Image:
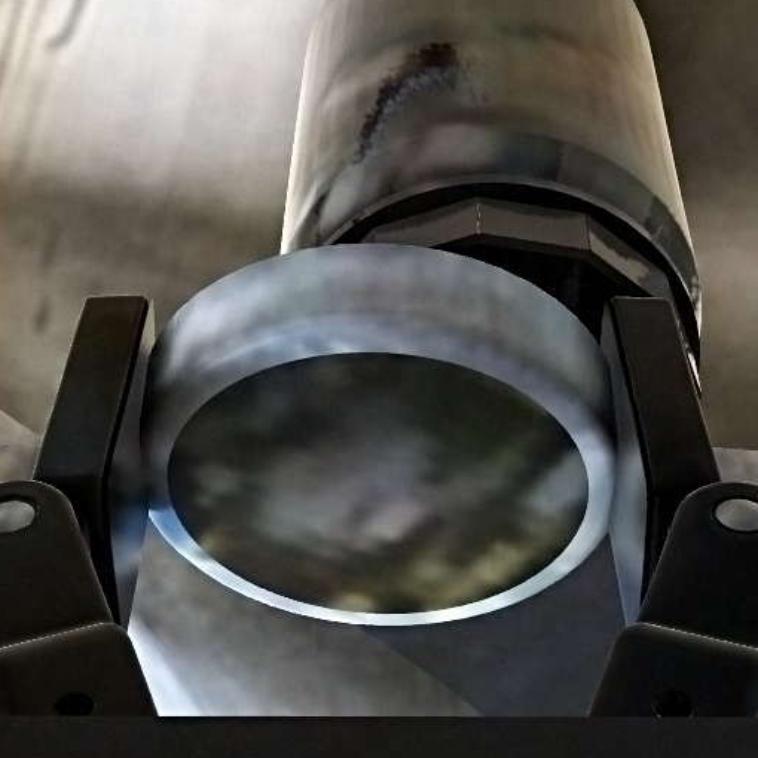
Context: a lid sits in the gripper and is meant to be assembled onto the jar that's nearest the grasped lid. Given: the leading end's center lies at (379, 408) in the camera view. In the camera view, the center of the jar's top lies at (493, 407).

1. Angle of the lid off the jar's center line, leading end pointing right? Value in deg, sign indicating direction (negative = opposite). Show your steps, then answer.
Leading end at (379, 408)
10 mm back along its center line: (376, 478)
If it were straight, that would be at (376, 465)
The difference has a component of 0.8 px left
At about 9.09 px/mm, that's 0.8 / 9.09 = 0.1 mm
Its tail end leans asin(0.1 / 10) = 1° that way, so its leading end points right
Answer: +1

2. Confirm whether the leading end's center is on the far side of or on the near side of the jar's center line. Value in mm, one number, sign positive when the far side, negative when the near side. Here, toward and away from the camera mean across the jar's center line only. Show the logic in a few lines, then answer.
Leading end at (379, 408), jar at (493, 407)
Gap along the axis ≈ 6.4 mm
Pushed straight on, it lands at (380, 374)
Its miss has a component of 32.0 px to the near side
Scale that way ≈ 6.79 px/mm
Offset = 32.0 / 6.79 = 4.7 mm
Answer: -4.7

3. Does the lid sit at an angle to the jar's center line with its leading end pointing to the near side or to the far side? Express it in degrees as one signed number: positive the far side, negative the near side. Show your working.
If it were straight, the lid would be seen about 38° from end-on
It's seen about 50° from end-on
Its tail end leans 50 - 38 = 12° to the far side, so its leading end points to the near side
Answer: -12
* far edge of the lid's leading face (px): (384, 550)
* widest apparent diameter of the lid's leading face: 474 px
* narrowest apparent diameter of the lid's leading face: 310 px
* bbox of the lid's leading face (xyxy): [143, 238, 617, 550]
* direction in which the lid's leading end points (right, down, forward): [0.04, -0.69, 0.72]
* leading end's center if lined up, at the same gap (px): (494, 441)
